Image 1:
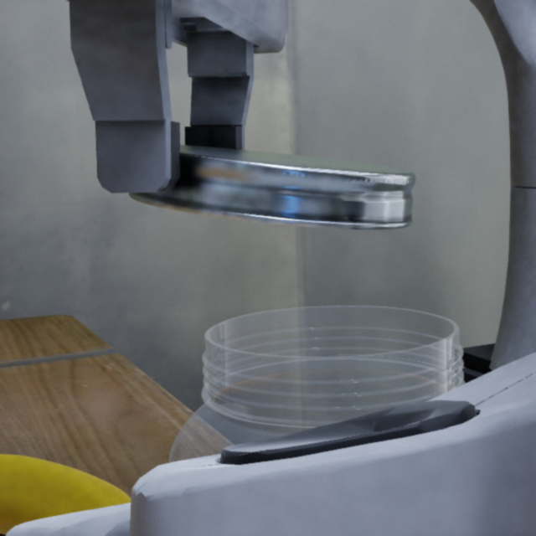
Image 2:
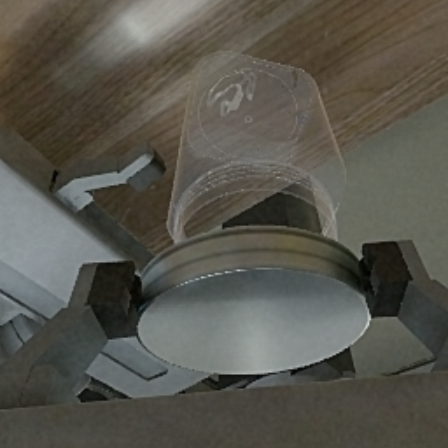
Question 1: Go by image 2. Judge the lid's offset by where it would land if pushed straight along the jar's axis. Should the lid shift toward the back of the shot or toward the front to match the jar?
Toward the back
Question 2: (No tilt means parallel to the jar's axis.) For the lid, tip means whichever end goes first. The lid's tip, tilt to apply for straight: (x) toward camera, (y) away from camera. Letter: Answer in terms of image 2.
y
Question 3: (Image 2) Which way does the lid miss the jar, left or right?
left
